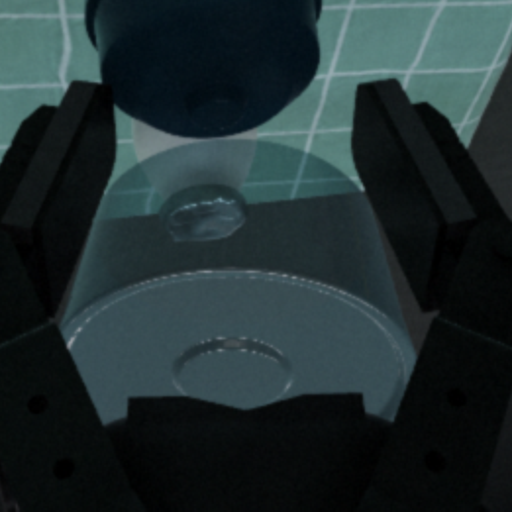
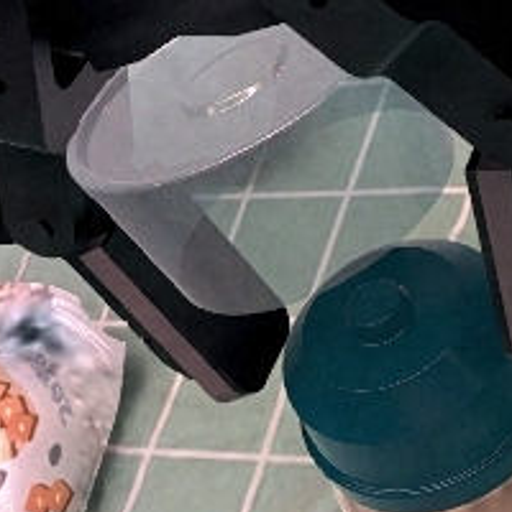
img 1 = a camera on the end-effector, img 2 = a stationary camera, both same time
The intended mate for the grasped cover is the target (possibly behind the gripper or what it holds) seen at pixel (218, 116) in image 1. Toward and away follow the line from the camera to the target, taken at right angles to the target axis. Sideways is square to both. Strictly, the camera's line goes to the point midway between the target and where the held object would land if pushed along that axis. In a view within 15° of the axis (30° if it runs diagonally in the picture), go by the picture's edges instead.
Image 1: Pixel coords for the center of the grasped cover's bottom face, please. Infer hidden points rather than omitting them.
(234, 239)
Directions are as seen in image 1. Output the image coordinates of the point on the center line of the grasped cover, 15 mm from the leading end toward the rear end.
(233, 317)
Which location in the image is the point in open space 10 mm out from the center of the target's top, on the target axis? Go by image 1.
(224, 163)
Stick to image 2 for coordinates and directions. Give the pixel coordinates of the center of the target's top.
(373, 302)
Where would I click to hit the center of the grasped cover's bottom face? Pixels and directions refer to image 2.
(313, 207)
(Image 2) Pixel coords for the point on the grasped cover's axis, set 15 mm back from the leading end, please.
(266, 130)
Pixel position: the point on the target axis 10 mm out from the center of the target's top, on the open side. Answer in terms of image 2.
(350, 266)
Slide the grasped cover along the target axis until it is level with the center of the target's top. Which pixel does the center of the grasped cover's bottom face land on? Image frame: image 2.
(373, 300)
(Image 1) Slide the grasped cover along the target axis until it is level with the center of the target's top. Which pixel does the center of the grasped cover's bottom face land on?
(218, 115)
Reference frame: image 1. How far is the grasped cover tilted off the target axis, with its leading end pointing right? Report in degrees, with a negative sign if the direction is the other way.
6.9
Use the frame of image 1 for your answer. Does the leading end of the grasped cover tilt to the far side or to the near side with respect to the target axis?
Far side
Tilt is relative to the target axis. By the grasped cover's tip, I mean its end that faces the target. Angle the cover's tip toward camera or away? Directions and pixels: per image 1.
toward
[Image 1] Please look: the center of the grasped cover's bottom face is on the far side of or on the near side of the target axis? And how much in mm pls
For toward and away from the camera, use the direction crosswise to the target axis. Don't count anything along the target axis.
0.3 mm to the near side
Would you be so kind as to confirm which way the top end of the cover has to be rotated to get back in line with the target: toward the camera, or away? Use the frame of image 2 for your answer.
Toward
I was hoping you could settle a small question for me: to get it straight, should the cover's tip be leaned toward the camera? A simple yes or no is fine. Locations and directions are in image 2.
No
